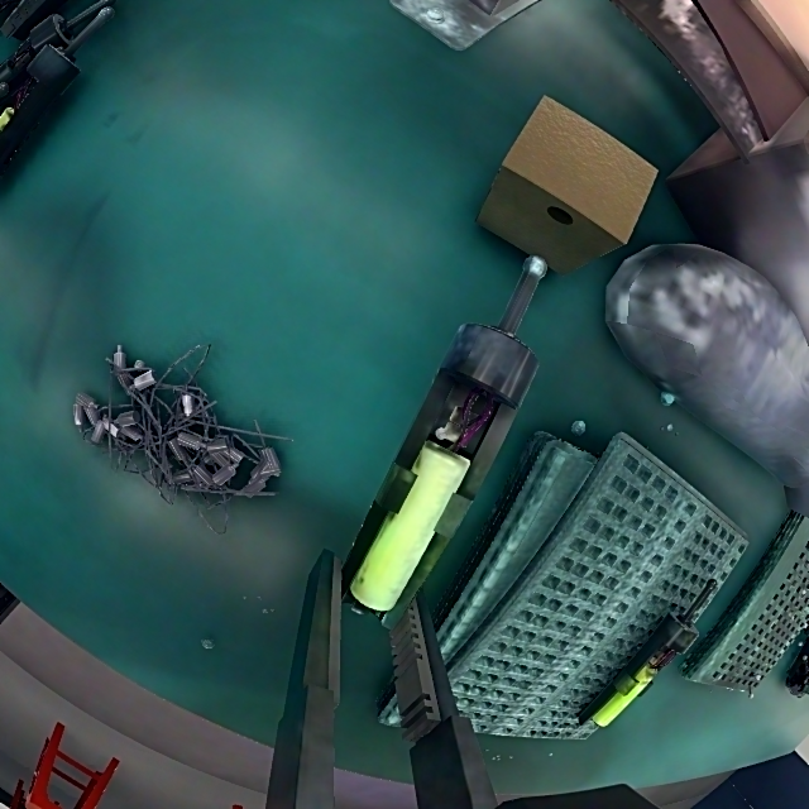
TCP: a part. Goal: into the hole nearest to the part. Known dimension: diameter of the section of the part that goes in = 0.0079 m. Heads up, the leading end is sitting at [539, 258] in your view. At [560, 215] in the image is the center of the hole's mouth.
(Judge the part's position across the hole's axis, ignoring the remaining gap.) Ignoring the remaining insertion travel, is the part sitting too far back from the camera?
Yes.

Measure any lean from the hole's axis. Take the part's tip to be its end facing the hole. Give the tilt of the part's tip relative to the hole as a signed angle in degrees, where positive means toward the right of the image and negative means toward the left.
-3.9°

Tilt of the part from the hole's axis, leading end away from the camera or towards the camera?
Away

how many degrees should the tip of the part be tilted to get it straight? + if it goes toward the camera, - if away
+8.4°
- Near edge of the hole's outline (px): [563, 209]
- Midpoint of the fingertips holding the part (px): [366, 582]
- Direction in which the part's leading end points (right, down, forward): [0.45, -0.89, 0.04]
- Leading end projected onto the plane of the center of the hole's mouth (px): [558, 221]
